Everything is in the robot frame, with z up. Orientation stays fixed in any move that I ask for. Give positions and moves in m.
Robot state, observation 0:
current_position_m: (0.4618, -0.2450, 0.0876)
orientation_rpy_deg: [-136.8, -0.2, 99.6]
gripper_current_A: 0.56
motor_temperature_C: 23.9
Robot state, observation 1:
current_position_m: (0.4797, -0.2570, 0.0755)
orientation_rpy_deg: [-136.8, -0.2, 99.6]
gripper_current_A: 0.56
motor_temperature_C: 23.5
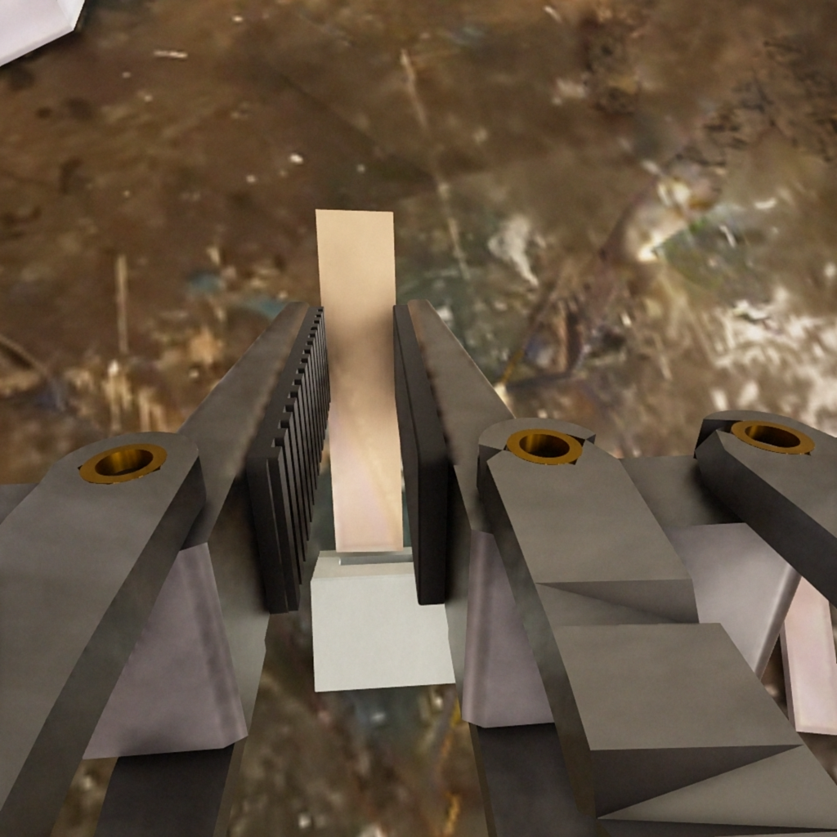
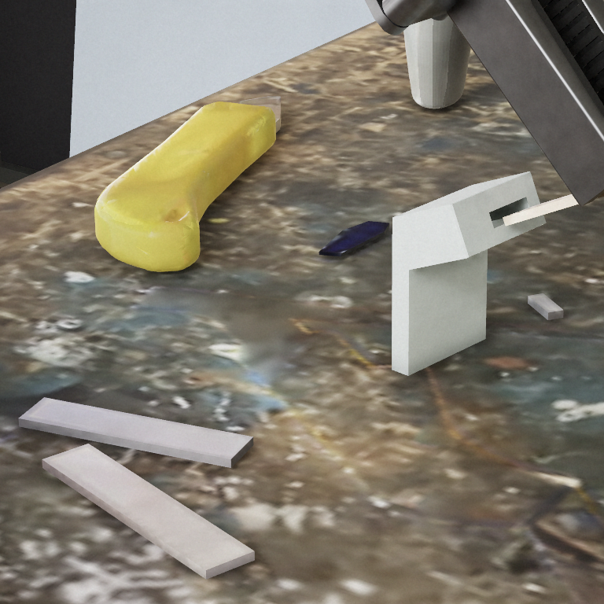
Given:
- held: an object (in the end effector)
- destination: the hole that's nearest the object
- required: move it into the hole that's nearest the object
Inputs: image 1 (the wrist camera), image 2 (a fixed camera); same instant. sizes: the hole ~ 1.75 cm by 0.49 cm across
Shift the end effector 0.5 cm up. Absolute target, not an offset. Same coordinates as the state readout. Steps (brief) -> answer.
Now at (0.4797, -0.2570, 0.0755)
Move by (0.0000, 0.0000, 0.0050)
x: 0.4797 + 0.0000 = 0.4797
y: -0.2570 + 0.0000 = -0.2570
z: 0.0755 + 0.0050 = 0.0805
So: (0.4797, -0.2570, 0.0805)

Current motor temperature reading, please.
23.5 C

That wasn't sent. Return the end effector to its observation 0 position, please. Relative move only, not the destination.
(-0.0179, 0.0120, 0.0121)
